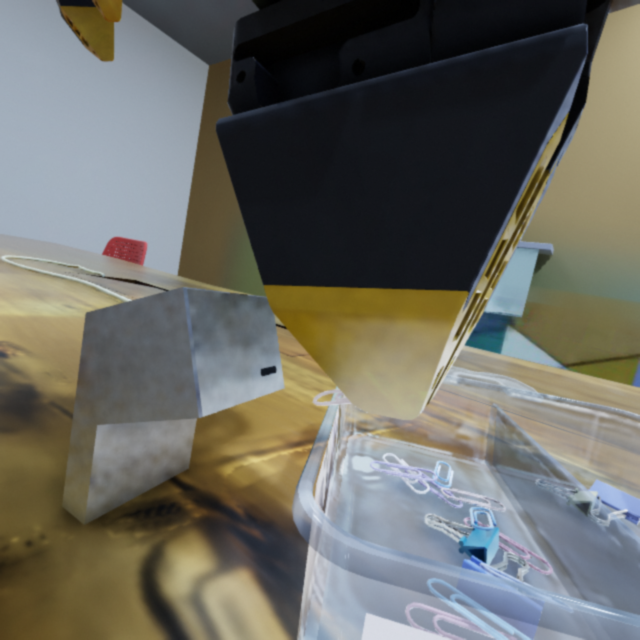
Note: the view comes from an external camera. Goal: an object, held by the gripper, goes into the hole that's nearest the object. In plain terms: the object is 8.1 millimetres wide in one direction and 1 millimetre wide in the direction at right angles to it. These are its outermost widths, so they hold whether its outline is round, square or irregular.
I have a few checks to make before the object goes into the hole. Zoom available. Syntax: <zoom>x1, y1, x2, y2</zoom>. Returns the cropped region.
<zoom>180, 330, 370, 520</zoom>
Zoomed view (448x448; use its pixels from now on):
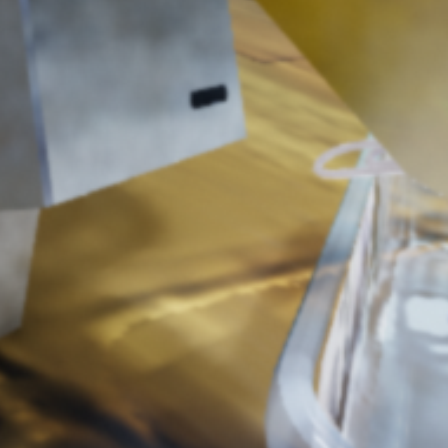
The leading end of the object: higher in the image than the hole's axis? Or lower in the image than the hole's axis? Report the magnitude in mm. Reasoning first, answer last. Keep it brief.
Leading end at [315, 162], hole at [209, 96]
Gap along the axis ≈ 17.0 mm
Pushed straight in, it lands at [193, 172]
Its miss has a component of 73.8 px toward the bottom of the picture
Scale that way ≈ 7.87 px/mm
Offset = 73.8 / 7.87 = 9.4 mm
So: 9.4 mm lower
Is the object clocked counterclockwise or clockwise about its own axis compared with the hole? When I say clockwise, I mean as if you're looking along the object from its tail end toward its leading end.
Counterclockwise
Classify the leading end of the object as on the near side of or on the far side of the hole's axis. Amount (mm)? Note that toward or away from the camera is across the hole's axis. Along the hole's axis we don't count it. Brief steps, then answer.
Leading end at [315, 162], hole at [209, 96]
Gap along the axis ≈ 17.0 mm
Pushed straight in, it lands at [193, 172]
Its miss has a component of 21.2 px to the near side
Scale that way ≈ 4.32 px/mm
Offset = 21.2 / 4.32 = 4.9 mm
So: 4.9 mm to the near side
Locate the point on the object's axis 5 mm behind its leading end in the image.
[353, 158]
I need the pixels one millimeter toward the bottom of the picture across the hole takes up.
7.6
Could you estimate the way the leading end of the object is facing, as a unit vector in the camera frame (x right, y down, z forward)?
[-0.86, 0.19, 0.47]
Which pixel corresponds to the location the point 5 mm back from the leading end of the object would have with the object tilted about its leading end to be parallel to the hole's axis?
[354, 159]
